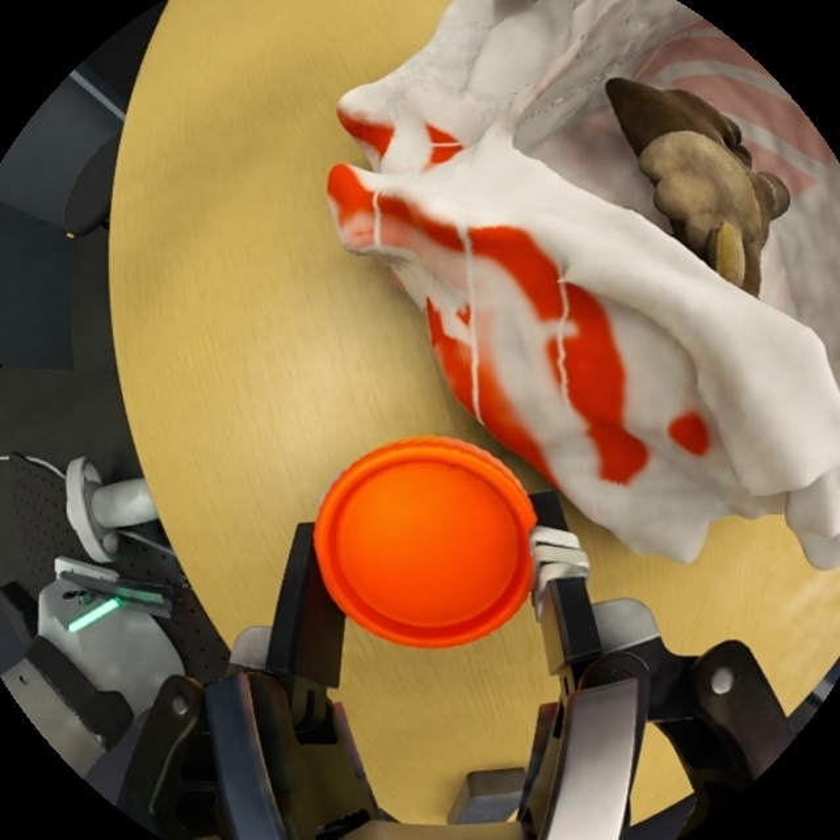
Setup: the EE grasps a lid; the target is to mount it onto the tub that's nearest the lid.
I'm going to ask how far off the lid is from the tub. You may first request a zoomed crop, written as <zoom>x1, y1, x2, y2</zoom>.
<zoom>200, 290, 630, 720</zoom>
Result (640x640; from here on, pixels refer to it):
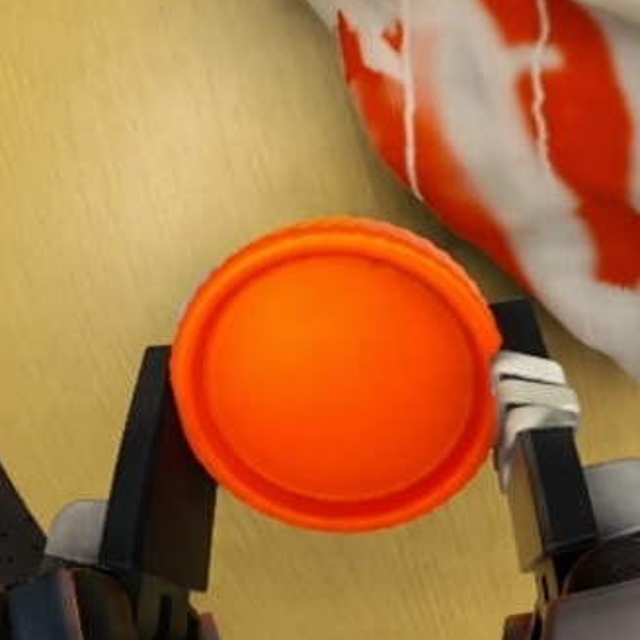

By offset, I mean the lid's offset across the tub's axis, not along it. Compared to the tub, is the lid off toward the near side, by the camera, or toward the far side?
Toward the near side, 8.0 mm.

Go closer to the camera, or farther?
Farther.
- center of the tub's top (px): (276, 356)
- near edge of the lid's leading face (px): (366, 217)
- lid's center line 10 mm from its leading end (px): (332, 401)
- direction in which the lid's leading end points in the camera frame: [0.13, -0.02, 0.99]
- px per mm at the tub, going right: 4.8
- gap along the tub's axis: 23.4 mm
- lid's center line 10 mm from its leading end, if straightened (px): (340, 404)
